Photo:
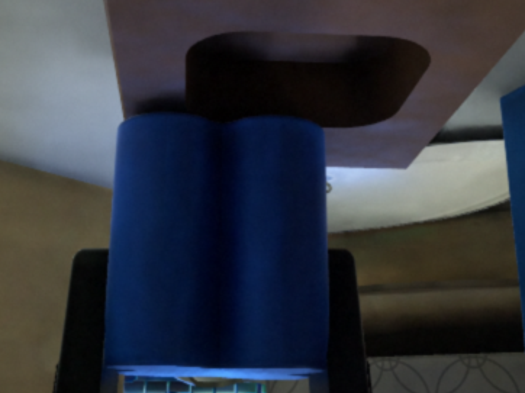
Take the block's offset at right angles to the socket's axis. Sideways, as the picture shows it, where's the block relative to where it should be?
Too far left
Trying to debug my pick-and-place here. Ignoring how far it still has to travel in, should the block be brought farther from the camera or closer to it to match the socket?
Closer
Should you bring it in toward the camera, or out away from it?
In toward the camera
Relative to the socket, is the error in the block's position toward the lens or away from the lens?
Away from the lens
